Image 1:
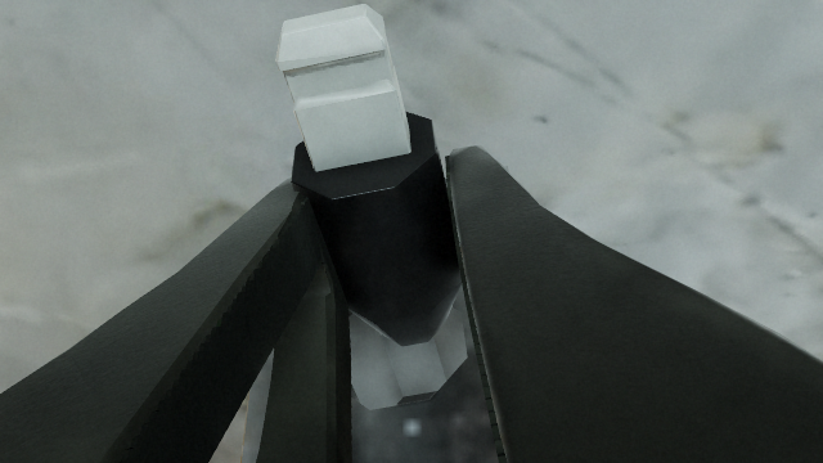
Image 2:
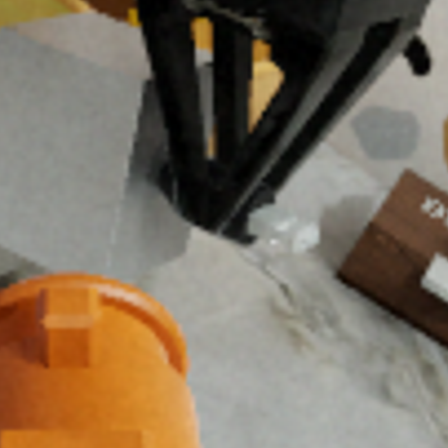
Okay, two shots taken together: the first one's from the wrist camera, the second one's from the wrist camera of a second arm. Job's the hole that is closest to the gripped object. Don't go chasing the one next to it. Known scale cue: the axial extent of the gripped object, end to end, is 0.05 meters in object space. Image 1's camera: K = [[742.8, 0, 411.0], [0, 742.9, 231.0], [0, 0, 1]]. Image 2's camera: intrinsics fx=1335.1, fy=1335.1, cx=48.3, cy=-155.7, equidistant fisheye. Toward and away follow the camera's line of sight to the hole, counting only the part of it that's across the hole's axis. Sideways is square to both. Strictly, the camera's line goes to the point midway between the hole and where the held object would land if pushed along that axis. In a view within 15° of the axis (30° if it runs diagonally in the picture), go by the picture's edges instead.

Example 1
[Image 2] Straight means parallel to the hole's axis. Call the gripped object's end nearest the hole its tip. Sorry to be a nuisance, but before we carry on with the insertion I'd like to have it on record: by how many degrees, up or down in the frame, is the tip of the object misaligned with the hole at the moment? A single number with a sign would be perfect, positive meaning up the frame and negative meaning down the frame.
+2.6°

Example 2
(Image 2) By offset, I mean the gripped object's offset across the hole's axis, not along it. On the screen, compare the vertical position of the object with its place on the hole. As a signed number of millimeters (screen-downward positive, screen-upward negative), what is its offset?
+3.9 mm

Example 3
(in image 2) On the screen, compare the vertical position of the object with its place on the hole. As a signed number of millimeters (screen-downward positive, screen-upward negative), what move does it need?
-3.9 mm

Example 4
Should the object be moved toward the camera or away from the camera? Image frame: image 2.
away from the camera

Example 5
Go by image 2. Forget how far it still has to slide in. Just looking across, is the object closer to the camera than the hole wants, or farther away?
closer
